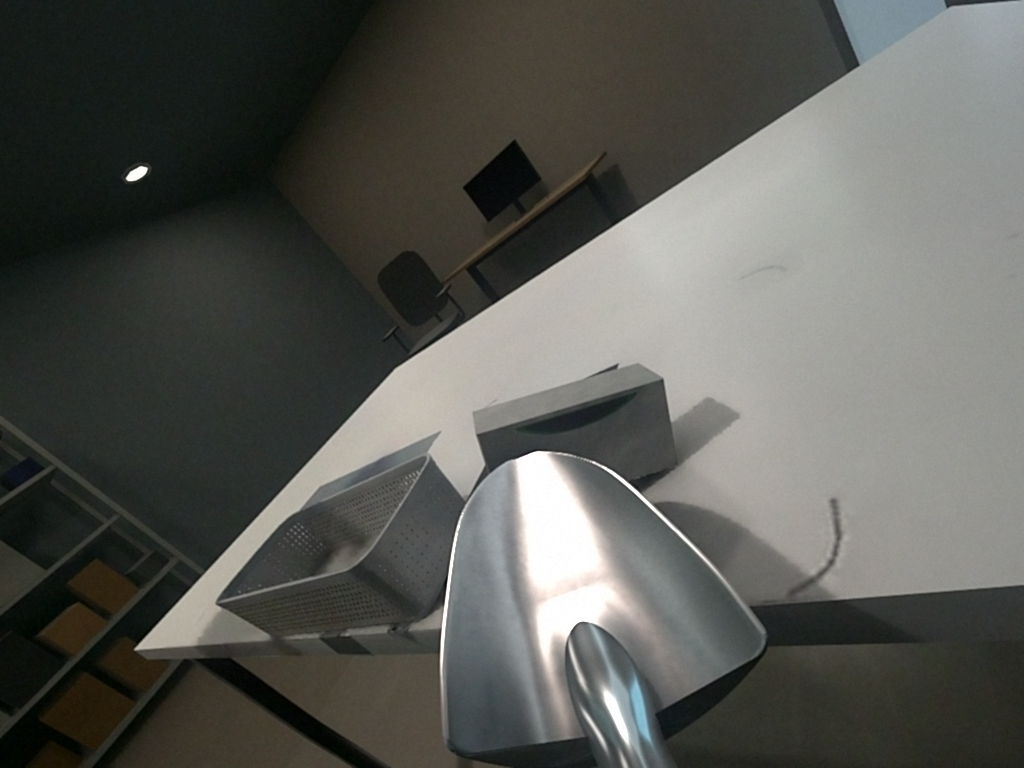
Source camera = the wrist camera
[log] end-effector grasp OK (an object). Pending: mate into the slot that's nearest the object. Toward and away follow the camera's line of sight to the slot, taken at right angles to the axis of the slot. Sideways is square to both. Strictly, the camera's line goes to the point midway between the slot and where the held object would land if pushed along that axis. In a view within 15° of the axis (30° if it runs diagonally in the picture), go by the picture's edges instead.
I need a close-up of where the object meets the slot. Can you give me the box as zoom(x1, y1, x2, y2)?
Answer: zoom(240, 228, 780, 768)
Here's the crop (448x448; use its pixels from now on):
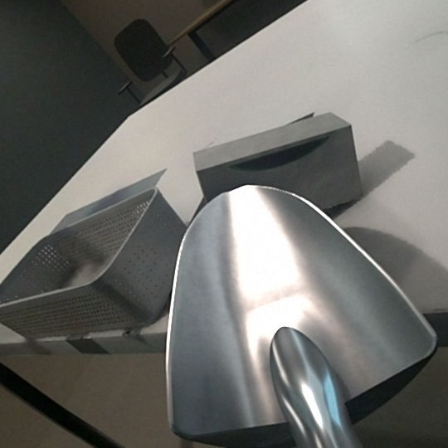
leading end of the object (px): [233, 189]
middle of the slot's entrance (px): [280, 158]
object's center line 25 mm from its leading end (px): [241, 211]
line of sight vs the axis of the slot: 26°
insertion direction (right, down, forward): [-0.13, -0.28, 0.95]
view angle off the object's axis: 28°
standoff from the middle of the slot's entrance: 13.6 mm
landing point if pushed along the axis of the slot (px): [230, 180]
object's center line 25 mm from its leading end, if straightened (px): [241, 210]
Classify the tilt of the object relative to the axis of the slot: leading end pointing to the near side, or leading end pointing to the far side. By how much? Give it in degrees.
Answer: near side, 2°
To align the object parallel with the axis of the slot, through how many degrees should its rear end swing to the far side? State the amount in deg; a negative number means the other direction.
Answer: -2
